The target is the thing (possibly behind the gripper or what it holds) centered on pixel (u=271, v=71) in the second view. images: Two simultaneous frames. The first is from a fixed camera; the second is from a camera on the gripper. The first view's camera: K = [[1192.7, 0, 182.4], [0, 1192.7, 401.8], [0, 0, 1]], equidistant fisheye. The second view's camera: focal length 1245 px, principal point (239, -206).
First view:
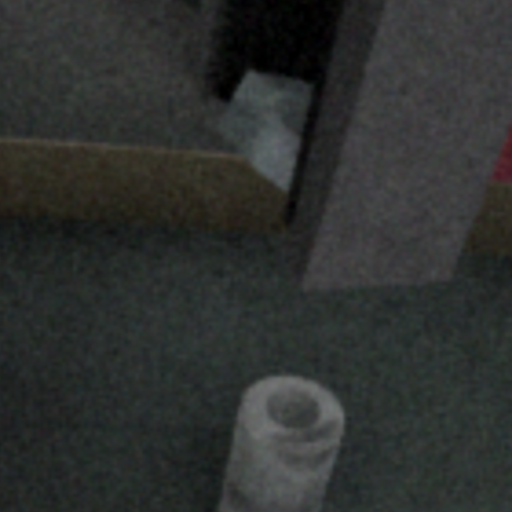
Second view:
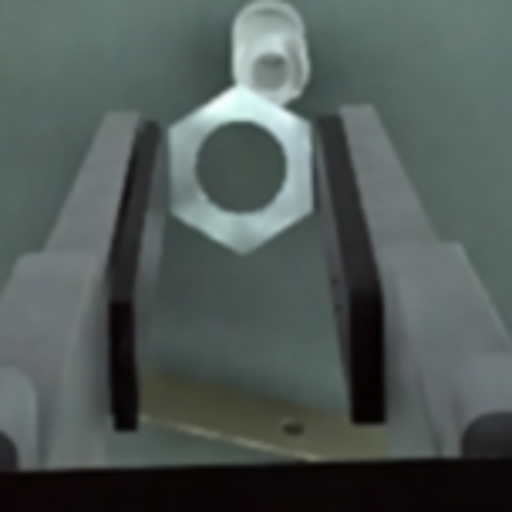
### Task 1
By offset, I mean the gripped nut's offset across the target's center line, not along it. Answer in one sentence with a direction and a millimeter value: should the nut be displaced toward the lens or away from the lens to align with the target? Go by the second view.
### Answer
It should be displaced 1.8 mm toward the lens.
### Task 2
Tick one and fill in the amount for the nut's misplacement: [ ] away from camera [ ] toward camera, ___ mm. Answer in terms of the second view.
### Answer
Away from camera, 1.8 mm
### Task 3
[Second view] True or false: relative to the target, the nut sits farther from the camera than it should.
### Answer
True
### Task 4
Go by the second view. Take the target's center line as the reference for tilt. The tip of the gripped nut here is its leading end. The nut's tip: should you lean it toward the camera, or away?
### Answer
toward
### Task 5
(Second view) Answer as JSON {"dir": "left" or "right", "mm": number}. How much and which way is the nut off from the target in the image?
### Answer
{"dir": "left", "mm": 4.5}
